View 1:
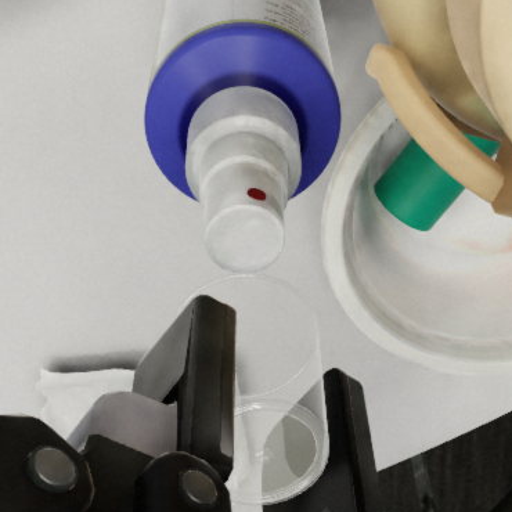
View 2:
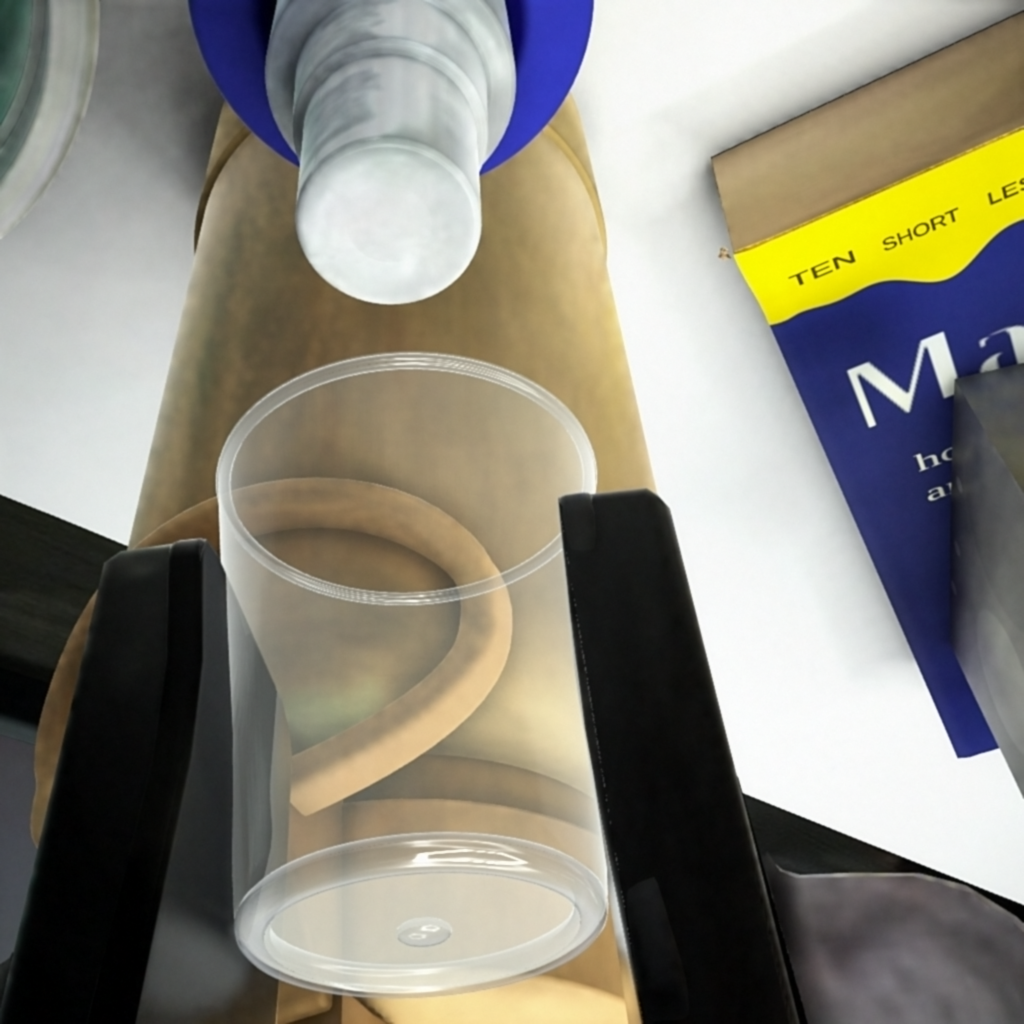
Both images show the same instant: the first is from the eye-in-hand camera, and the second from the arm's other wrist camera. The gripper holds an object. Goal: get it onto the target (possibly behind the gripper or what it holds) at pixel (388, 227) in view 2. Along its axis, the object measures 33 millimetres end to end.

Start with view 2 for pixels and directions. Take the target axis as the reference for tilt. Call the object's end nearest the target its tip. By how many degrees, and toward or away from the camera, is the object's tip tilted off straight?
7 degrees, toward the camera.

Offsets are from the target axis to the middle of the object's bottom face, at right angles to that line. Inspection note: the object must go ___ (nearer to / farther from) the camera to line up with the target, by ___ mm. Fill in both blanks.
Nearer to, 1 mm

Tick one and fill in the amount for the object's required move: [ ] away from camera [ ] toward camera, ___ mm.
Toward camera, 1 mm

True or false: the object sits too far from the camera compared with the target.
True

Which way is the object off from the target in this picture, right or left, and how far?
Right, 2 mm

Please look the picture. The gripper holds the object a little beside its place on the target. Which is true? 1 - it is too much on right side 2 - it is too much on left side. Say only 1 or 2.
1
